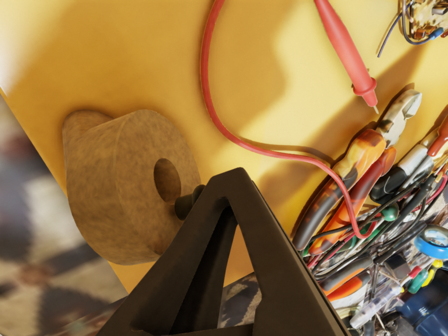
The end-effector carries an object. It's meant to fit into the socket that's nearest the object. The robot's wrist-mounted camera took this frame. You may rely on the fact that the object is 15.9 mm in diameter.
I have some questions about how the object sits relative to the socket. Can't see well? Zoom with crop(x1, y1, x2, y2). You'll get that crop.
crop(70, 160, 240, 330)
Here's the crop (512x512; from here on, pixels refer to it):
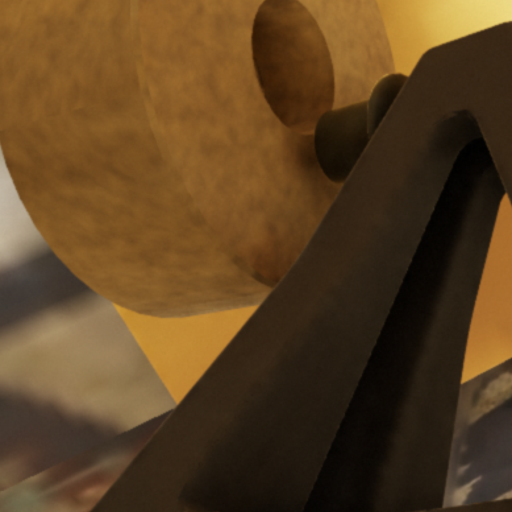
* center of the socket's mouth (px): x=295, y=63
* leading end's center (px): x=335, y=147
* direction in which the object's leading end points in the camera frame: [-0.87, 0.24, 0.44]
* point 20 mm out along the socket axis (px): x=423, y=29
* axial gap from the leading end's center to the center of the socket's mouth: 3.4 mm
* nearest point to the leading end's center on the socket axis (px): x=316, y=58
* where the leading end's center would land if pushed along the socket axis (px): x=314, y=152
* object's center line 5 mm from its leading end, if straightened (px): x=367, y=140

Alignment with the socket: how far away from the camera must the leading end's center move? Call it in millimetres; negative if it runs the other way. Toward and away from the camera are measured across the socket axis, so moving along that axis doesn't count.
0.6

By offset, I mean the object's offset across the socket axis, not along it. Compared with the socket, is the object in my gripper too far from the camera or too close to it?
It's too close to the camera.

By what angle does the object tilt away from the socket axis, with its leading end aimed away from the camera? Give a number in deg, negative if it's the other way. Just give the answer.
5

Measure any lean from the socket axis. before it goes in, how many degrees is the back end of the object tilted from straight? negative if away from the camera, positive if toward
+5°
